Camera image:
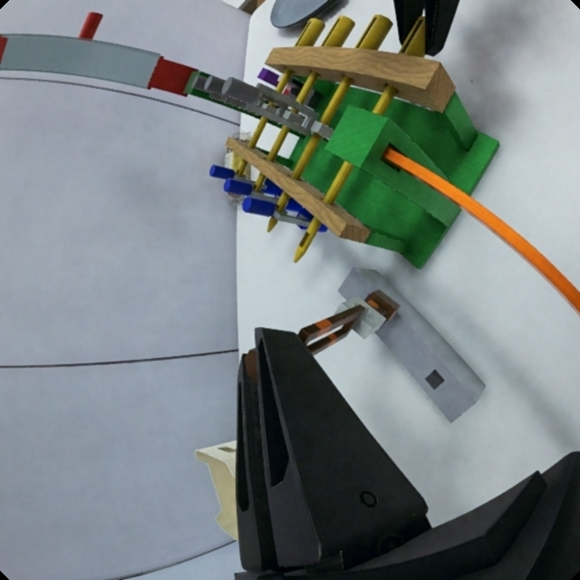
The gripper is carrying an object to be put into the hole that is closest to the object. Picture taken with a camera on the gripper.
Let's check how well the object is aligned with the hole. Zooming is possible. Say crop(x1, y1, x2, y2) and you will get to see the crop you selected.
crop(280, 230, 450, 400)
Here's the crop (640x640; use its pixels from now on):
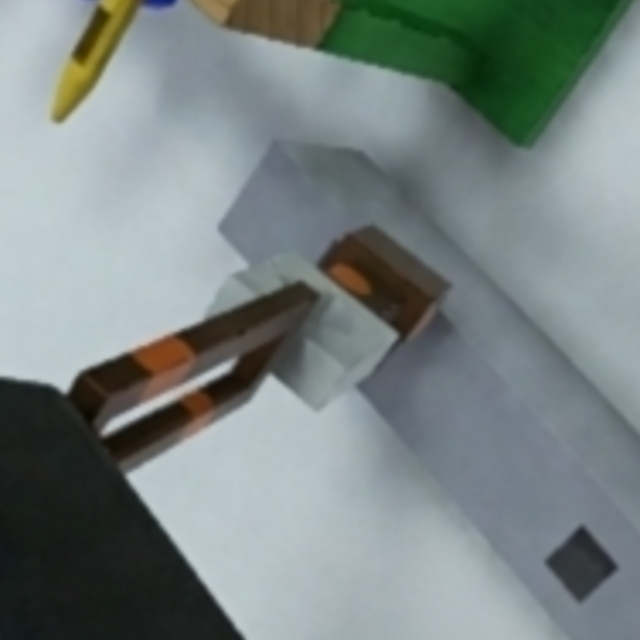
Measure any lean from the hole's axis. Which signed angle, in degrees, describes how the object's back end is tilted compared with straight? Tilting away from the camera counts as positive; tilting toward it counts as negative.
-10°
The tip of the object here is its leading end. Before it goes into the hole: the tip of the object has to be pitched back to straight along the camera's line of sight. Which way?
Toward the lens
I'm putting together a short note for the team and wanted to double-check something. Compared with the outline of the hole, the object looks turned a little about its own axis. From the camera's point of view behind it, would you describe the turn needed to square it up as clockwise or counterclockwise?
Clockwise
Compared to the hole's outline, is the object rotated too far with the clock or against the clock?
against
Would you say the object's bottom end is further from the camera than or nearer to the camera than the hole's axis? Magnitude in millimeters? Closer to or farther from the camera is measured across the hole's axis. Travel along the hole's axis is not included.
17 mm nearer
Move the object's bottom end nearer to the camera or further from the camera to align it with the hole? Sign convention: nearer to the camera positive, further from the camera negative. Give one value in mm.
-17
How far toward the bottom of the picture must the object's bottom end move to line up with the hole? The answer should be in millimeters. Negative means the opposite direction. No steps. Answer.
6
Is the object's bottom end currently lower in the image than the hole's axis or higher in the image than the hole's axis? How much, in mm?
6 mm higher
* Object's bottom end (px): [399, 274]
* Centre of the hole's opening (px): [353, 306]
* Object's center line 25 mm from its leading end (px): [355, 298]
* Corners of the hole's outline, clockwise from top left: [335, 237], [416, 322], [371, 377], [295, 292]
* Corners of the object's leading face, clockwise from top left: [372, 222], [454, 286], [425, 327], [345, 264]
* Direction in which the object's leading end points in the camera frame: [0.60, -0.12, 0.79]
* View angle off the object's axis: 20°
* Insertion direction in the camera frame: [0.75, 0.01, 0.67]
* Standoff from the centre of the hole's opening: 10 mm
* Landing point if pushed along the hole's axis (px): [422, 273]
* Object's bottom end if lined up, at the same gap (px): [328, 309]
